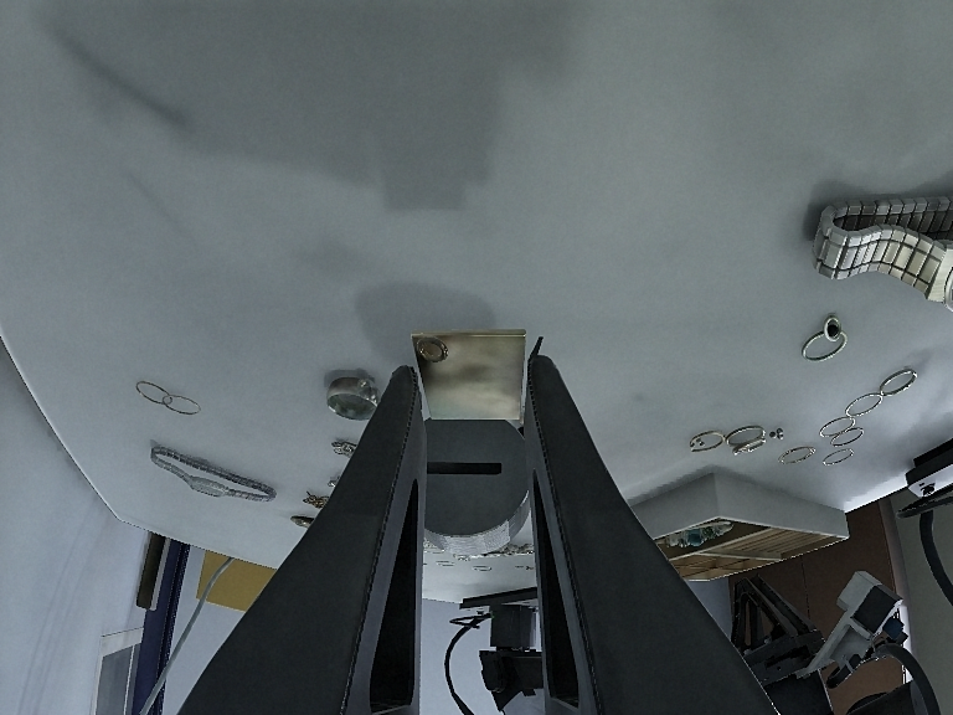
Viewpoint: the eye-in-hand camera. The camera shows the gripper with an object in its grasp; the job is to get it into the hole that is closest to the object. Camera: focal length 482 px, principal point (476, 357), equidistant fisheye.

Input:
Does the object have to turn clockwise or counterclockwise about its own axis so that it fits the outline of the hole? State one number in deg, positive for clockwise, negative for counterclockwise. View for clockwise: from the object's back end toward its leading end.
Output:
1
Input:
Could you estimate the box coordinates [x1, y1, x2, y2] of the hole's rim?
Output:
[422, 461, 501, 474]
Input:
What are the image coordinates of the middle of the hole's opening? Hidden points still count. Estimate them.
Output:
(462, 468)
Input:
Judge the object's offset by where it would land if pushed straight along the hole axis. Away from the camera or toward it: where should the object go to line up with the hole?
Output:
Away from it
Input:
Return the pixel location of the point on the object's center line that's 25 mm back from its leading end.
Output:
(462, 348)
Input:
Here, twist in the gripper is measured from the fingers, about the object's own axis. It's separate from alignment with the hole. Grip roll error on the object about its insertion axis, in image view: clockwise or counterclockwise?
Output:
clockwise
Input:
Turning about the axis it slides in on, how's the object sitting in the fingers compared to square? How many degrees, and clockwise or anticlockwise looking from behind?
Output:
2 degrees clockwise
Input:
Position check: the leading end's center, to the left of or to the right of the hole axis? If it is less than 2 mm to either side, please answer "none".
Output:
Right
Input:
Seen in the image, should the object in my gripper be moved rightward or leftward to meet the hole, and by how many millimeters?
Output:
Leftward, 5.8 mm
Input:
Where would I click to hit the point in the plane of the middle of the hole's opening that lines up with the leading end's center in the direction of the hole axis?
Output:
(485, 474)
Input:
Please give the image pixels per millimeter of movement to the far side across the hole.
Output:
3.3
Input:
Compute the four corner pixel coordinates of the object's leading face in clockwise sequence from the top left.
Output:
(432, 415), (519, 414), (519, 420), (432, 421)
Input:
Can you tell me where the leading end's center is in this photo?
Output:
(475, 417)
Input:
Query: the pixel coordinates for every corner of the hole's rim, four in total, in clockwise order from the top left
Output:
(423, 461), (501, 462), (501, 474), (422, 473)
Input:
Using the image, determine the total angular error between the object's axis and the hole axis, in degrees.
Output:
1 deg
